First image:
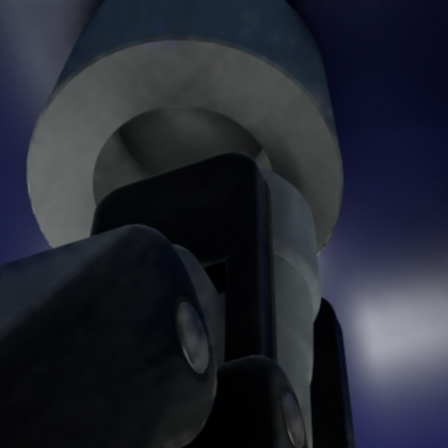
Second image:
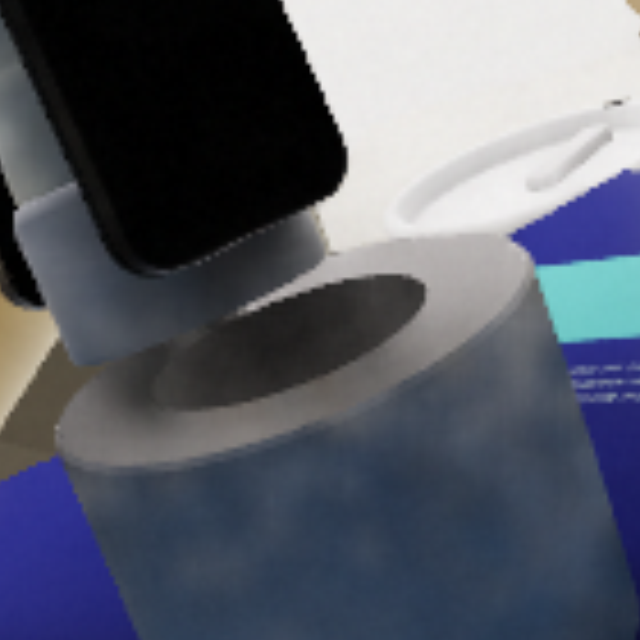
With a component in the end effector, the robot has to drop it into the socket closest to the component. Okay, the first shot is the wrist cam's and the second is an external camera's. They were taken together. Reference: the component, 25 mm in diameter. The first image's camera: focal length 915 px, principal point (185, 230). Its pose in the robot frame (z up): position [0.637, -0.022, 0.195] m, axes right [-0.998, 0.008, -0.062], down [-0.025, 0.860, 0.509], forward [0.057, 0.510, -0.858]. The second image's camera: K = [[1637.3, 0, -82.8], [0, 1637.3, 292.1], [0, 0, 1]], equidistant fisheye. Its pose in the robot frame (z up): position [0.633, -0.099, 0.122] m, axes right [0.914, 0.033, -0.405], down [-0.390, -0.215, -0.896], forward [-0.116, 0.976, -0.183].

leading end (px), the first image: (224, 230)
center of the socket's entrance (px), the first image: (183, 190)
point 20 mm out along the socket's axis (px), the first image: (173, 266)
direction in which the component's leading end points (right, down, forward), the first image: [0.04, -0.65, 0.76]
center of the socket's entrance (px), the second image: (288, 339)
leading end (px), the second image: (201, 311)
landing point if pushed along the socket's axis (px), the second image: (219, 354)
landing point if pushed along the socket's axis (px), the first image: (225, 215)

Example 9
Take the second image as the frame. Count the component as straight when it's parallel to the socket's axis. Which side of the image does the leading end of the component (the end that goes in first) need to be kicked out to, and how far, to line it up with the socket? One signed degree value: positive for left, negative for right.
2°

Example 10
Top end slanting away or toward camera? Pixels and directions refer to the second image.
away

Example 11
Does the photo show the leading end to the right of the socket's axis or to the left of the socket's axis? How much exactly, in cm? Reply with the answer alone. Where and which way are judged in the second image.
left, 0.63 cm

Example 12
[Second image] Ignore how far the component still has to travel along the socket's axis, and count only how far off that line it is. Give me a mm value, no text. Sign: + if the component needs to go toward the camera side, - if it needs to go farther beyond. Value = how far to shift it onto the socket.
3.6

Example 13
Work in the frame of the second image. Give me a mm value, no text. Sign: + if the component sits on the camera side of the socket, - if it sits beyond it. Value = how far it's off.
-3.6

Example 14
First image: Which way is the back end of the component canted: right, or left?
It's canted right.

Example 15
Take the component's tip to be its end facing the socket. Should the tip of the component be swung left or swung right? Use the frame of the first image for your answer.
It should be swung right.
